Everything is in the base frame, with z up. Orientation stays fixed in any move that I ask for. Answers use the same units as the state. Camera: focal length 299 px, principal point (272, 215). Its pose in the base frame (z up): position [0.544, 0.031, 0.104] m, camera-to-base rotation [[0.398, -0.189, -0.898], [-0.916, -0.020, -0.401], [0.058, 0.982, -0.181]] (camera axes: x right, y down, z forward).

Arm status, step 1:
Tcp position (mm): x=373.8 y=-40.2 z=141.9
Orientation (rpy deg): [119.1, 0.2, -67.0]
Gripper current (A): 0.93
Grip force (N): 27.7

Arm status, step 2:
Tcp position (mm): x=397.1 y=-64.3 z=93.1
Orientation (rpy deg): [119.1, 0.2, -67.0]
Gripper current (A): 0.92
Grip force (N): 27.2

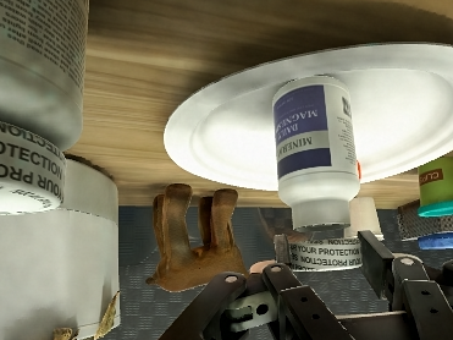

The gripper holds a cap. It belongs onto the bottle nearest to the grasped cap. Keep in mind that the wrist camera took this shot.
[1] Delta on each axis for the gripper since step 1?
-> x=23.3 y=-24.1 z=-48.8

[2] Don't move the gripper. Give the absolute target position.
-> x=397.1 y=-64.3 z=93.1
